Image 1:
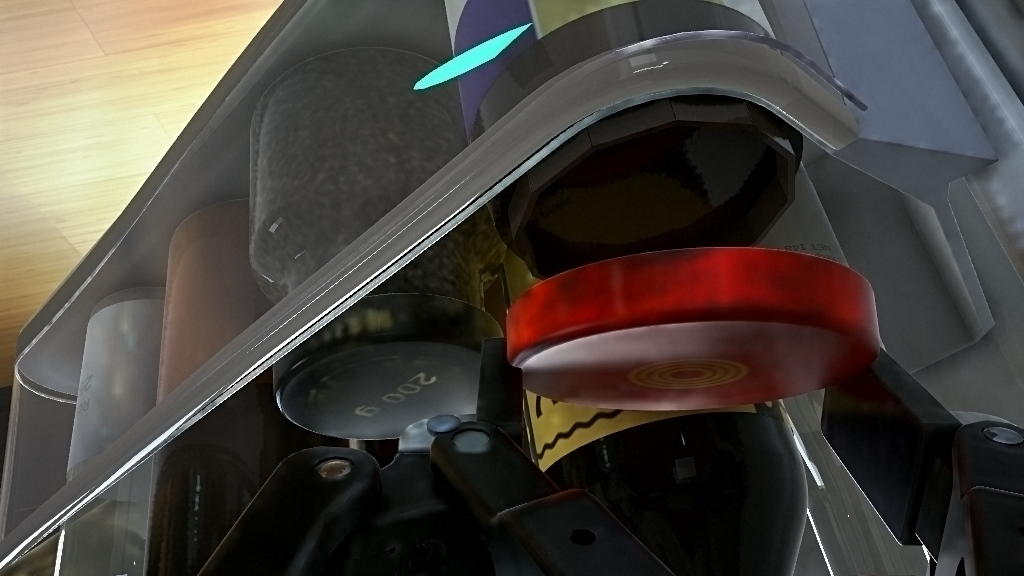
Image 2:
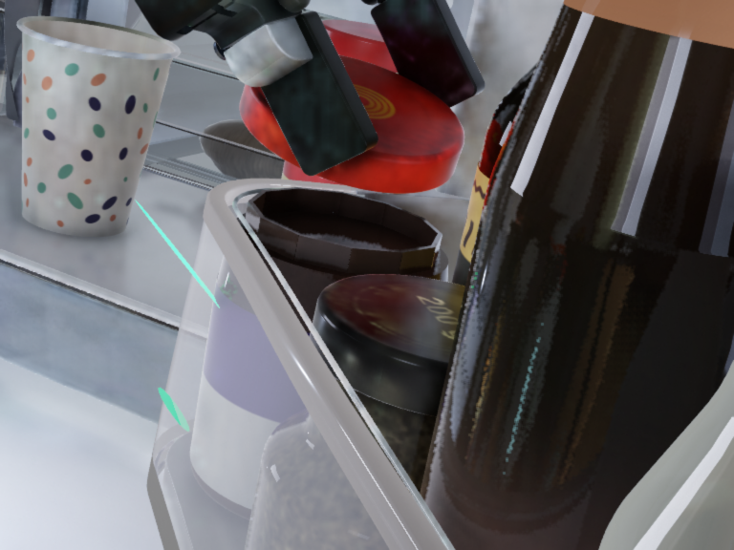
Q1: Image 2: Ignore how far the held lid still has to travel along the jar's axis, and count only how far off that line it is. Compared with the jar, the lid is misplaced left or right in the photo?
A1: Left

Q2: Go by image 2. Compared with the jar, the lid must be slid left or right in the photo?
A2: Right

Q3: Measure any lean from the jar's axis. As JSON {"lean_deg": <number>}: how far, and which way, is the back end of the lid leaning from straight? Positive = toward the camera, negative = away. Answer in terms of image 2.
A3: {"lean_deg": 13}

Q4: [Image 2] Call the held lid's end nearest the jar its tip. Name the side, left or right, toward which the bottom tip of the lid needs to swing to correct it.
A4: right

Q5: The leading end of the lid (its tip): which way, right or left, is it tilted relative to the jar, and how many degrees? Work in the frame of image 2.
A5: Left, 6°
